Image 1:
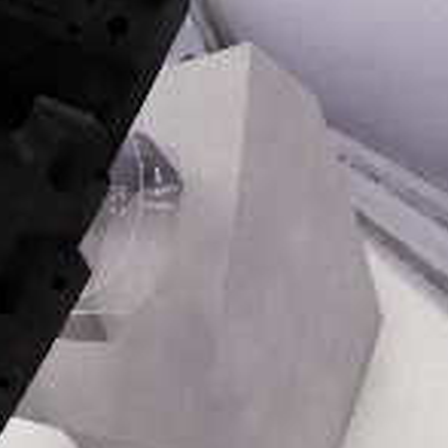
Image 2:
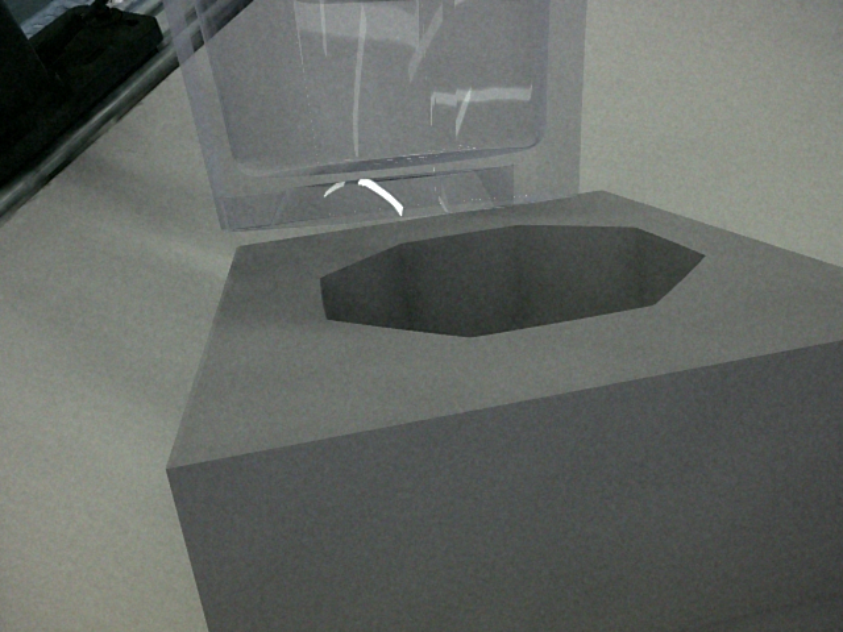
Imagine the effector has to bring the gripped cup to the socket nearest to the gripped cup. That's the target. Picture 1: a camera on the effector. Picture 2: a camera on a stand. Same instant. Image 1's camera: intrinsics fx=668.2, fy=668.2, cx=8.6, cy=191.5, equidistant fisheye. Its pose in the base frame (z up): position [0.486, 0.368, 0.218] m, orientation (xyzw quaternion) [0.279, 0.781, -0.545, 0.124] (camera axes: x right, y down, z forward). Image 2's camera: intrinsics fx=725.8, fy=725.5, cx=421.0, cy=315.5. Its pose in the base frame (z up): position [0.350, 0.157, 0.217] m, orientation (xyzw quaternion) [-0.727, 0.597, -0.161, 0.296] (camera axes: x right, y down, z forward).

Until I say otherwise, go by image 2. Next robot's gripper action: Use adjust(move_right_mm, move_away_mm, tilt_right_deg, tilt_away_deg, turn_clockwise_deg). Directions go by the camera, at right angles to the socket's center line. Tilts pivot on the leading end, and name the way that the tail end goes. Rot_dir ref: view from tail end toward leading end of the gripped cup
adjust(18.4, 5.8, -1, -9, 0)
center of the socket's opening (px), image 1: [95, 235]
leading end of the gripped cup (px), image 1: [105, 209]
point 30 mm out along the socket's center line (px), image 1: [24, 206]
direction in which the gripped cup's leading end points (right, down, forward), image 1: [0.84, 0.19, 0.50]
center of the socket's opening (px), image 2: [500, 267]
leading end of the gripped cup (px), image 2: [397, 213]
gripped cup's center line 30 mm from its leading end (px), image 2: [379, 44]
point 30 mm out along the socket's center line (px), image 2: [486, 111]
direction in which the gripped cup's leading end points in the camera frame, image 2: [0.10, 0.98, 0.17]
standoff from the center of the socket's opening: 14 mm
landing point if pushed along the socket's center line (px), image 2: [407, 286]
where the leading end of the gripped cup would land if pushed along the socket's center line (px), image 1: [137, 224]
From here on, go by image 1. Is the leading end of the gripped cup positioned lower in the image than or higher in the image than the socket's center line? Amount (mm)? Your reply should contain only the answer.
higher, 8 mm
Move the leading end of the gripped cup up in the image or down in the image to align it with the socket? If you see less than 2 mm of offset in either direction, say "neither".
down
